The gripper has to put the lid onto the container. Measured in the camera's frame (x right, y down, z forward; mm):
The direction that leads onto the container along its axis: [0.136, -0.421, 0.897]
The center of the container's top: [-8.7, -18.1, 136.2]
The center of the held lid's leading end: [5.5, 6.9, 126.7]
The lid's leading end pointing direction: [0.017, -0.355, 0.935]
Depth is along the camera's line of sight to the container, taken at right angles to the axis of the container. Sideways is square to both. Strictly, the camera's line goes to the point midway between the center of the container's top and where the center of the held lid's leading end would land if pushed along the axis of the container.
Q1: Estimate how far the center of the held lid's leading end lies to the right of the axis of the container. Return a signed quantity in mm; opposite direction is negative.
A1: 22

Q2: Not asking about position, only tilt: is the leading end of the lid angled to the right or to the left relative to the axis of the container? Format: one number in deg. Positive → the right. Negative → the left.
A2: -5

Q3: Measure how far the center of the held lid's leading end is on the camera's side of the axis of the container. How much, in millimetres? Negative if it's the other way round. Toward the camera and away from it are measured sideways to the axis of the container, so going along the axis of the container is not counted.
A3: -12

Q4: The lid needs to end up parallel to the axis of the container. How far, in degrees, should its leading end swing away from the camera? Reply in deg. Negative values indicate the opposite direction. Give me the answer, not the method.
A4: -6
